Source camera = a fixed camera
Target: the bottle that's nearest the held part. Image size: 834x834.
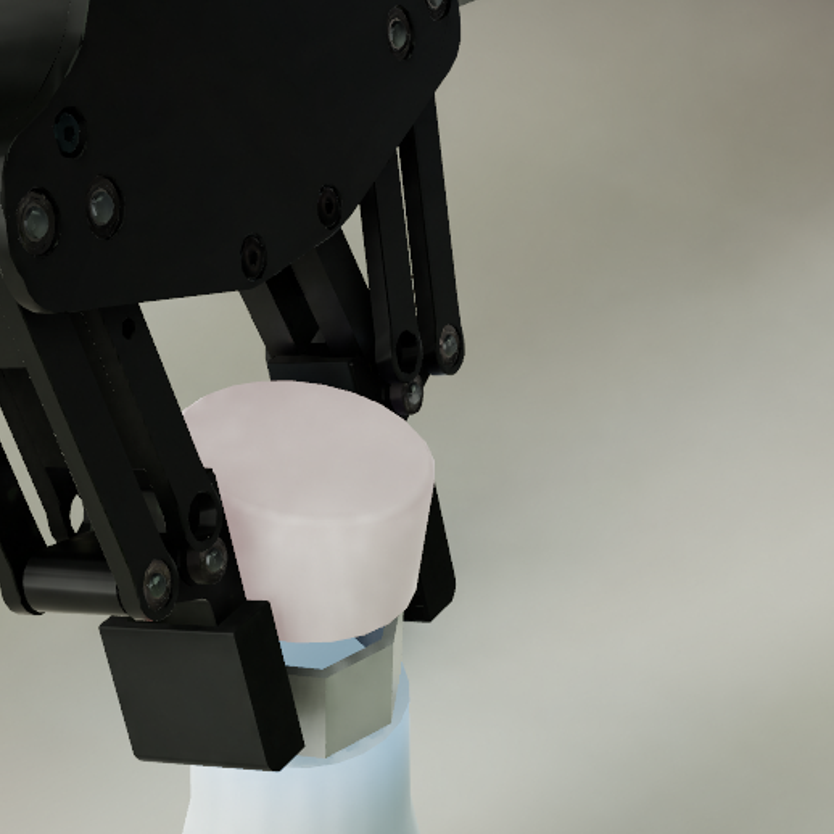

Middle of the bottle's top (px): (300, 605)
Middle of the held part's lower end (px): (286, 564)
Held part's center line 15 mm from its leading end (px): (302, 453)
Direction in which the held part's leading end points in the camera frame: [-0.14, 0.85, 0.51]
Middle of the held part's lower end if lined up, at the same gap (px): (299, 567)
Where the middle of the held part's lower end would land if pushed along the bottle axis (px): (286, 601)

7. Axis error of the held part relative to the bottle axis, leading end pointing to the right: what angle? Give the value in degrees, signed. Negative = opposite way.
-7.1

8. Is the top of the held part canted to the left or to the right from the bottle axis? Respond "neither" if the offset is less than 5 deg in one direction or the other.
Right

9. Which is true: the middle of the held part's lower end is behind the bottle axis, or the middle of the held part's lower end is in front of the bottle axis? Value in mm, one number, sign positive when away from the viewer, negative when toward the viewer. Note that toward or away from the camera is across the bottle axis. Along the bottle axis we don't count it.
0.6

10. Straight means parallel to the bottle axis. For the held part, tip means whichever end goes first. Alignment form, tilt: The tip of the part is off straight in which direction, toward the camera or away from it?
The tip is off straight by 7.2° toward the camera.

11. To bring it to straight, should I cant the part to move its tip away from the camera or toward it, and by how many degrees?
Tip away from the camera, 7.2°
